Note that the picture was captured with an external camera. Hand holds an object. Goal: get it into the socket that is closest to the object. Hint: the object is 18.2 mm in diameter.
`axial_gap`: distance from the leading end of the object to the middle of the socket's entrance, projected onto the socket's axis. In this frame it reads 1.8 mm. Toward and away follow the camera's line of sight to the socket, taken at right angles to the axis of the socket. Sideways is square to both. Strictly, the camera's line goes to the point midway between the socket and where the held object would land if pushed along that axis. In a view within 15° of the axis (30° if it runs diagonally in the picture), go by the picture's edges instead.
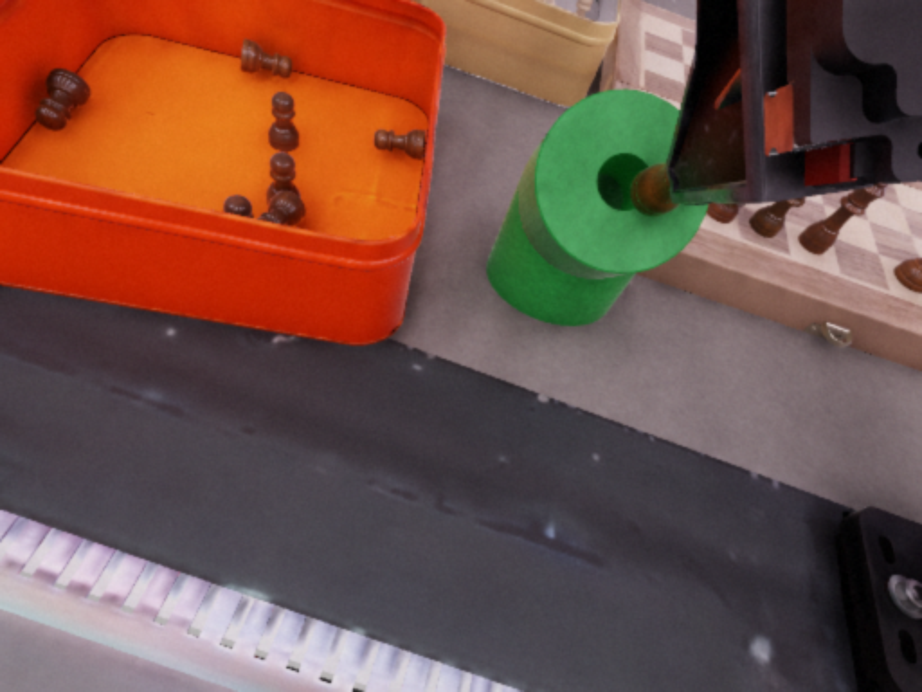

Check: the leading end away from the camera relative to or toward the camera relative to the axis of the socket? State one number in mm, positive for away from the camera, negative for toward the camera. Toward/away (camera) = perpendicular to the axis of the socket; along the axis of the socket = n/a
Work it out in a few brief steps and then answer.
Leading end at [652, 192], socket at [624, 182]
Gap along the axis ≈ 1.8 mm
Pushed straight in, it lands at [650, 193]
Its miss has a component of 17.8 px away from the camera
Scale that way ≈ 2.59 px/mm
Offset = 17.8 / 2.59 = 6.9 mm
Answer: 6.9
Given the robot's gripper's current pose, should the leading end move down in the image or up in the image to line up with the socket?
up
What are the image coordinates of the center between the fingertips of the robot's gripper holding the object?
[704, 147]
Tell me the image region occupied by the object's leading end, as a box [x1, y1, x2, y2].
[629, 168, 676, 217]
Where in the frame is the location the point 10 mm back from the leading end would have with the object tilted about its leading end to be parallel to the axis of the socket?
[664, 186]
